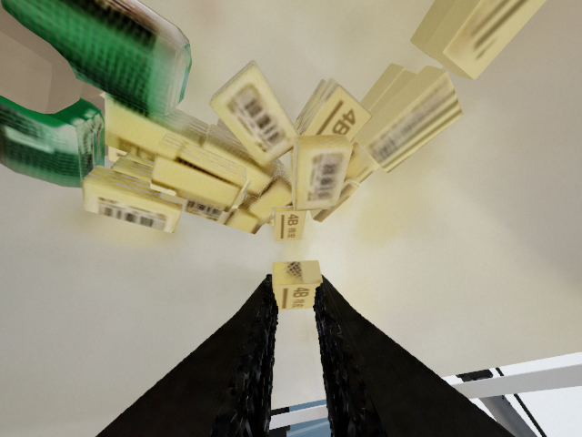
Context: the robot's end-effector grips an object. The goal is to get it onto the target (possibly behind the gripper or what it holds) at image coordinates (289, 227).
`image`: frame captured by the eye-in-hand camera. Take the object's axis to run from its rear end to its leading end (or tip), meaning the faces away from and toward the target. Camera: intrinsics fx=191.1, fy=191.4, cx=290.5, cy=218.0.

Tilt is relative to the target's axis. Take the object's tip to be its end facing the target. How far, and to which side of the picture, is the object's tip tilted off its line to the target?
3° to the right

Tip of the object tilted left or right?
Right

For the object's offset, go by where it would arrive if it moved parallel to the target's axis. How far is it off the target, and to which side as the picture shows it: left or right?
2 mm to the left

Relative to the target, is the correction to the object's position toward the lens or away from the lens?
Toward the lens

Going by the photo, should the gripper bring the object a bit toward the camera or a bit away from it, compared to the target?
A bit toward the camera, 4 mm.

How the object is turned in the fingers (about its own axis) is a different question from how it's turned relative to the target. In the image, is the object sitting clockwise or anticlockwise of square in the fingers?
clockwise

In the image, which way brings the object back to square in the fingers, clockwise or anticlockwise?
anticlockwise
